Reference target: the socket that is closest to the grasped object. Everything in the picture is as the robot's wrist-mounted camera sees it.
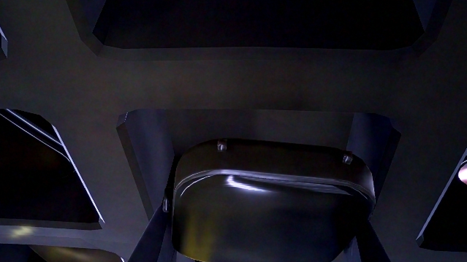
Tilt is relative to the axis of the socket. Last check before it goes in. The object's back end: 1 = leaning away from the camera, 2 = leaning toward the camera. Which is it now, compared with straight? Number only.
1
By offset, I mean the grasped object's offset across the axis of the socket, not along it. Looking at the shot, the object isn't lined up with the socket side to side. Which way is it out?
Right
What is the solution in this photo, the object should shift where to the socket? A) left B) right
A
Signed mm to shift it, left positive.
2 mm
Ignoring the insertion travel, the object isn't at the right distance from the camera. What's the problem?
It's too close to the camera.
